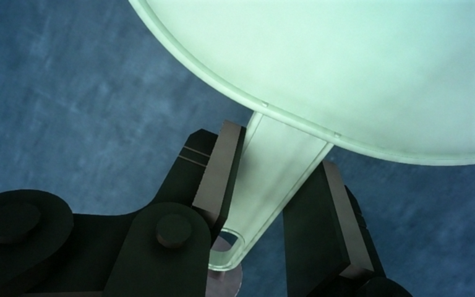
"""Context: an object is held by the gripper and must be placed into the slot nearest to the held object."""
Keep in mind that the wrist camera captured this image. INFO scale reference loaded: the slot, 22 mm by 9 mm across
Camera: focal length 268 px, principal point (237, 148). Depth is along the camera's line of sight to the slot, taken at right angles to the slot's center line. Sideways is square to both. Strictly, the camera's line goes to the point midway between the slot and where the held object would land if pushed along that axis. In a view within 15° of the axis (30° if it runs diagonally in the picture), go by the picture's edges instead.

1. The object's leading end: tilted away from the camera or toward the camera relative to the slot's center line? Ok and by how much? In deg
0 degrees
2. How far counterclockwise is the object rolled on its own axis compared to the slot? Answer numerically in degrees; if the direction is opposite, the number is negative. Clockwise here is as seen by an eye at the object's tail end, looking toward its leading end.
+1
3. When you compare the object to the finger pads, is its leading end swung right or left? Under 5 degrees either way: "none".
none
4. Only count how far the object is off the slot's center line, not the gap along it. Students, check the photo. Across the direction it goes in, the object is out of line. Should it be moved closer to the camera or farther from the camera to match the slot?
Farther
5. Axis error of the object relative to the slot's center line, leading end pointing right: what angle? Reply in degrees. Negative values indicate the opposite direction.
-1
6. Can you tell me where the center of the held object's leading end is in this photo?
(209, 261)
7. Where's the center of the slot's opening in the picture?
(204, 266)
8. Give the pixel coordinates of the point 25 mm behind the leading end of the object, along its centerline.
(229, 229)
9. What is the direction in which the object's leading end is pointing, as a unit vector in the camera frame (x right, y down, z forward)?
[-0.36, 0.73, 0.58]
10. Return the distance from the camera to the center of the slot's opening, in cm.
14.9 cm
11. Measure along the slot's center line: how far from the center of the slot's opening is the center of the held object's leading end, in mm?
20.5 mm
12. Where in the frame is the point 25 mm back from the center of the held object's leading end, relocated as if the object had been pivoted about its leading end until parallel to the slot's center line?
(228, 228)
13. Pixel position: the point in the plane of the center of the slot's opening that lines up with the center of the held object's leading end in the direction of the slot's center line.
(196, 282)
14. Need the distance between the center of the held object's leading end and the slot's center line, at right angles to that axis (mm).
9.5
